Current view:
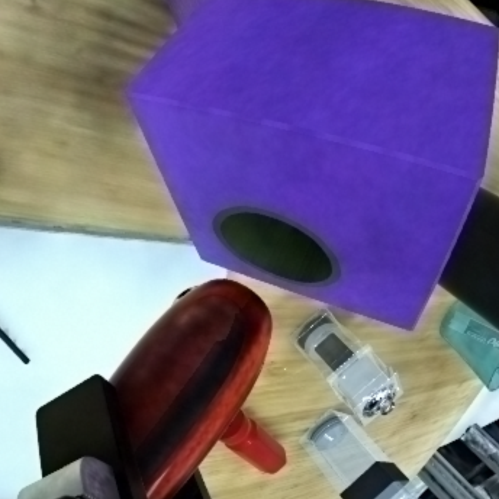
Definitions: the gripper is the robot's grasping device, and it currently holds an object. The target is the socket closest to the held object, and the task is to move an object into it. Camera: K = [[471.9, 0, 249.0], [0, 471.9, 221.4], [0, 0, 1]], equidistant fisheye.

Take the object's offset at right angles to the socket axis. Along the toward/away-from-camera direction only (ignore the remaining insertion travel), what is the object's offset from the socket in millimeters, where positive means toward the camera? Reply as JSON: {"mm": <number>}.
{"mm": -6.2}

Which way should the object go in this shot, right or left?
It should go right.

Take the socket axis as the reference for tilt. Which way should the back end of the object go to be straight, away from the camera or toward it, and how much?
Away from the camera, 6 degrees.

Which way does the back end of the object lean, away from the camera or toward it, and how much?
Toward the camera, 6 degrees.

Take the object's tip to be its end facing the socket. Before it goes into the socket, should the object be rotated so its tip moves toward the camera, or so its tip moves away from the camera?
It should be rotated so its tip moves toward the camera.

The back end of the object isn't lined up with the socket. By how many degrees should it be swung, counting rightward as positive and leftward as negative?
+9°

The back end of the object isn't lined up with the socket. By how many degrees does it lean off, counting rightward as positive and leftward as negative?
-9°
